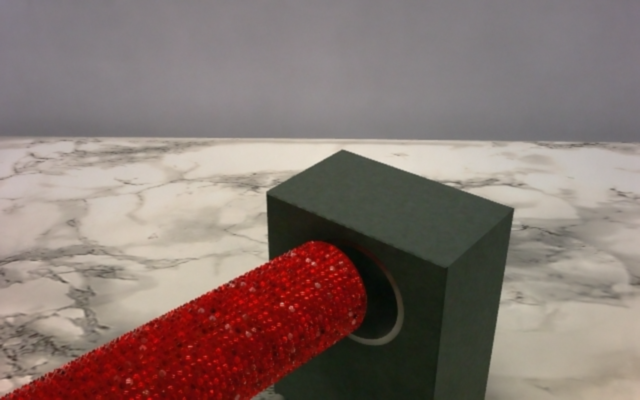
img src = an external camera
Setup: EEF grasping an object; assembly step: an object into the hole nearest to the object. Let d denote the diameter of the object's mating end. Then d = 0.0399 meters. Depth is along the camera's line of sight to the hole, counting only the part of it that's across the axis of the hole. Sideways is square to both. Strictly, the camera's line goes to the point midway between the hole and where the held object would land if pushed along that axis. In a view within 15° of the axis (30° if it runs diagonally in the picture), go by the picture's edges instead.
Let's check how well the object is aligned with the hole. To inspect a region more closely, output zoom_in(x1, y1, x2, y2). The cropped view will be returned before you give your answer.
zoom_in(50, 10, 440, 400)
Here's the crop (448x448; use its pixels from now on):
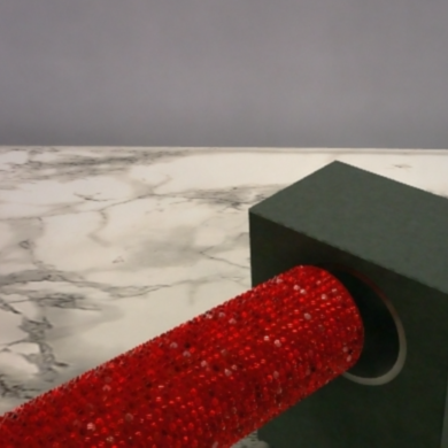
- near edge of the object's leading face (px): (352, 292)
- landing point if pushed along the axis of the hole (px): (331, 310)
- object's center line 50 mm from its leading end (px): (213, 379)
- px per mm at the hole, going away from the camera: 1.9
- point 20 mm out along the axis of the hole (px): (312, 353)
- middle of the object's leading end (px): (325, 314)
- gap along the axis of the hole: 3.2 mm
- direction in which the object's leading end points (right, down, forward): [0.71, -0.33, 0.62]

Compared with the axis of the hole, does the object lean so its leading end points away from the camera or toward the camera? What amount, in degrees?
toward, 3 degrees

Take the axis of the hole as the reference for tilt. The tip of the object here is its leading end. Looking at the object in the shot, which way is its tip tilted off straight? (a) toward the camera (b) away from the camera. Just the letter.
a
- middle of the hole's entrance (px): (348, 324)

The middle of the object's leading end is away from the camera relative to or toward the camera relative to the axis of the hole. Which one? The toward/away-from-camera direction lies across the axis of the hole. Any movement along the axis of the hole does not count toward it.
away

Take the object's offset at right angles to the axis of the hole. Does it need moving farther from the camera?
No.

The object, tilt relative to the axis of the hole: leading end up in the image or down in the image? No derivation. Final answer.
down
